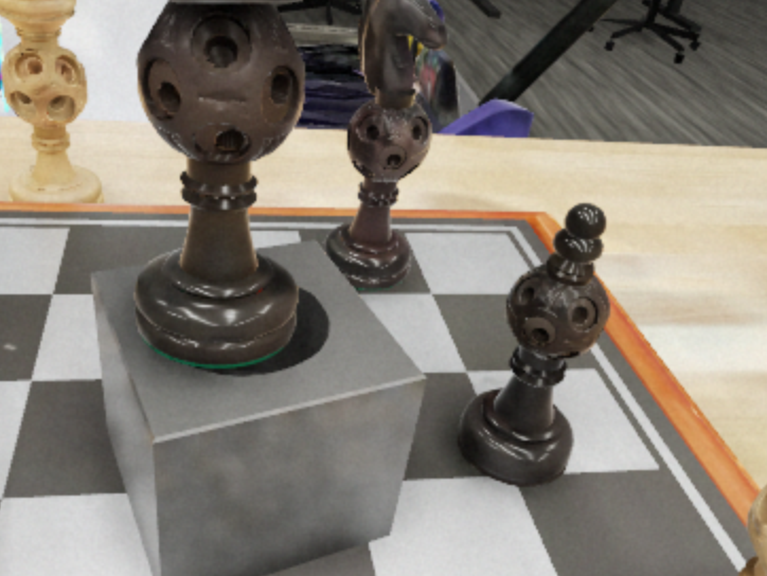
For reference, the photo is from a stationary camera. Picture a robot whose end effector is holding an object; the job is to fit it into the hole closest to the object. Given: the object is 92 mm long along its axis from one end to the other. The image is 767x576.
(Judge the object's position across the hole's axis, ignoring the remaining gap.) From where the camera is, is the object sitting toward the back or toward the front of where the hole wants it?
front
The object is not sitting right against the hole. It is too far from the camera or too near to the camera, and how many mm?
Too near to the camera, by 4.1 mm.
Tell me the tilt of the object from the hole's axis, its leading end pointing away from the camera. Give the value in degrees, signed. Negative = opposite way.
-6
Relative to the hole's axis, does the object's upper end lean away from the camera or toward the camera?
Away
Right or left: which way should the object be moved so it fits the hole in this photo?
right
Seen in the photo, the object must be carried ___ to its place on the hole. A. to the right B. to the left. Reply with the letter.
A
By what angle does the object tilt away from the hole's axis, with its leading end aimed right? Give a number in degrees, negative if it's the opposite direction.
-1
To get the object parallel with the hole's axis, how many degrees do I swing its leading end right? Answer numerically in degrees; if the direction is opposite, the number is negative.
1
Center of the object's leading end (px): [215, 327]
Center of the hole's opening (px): [242, 319]
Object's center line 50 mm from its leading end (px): [226, 51]
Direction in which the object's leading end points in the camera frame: [-0.11, 0.85, 0.52]
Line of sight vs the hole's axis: 54°
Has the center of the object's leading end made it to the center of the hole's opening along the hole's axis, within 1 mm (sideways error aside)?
Yes
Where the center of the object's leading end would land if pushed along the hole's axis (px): [215, 331]
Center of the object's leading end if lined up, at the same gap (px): [242, 315]
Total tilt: 6°
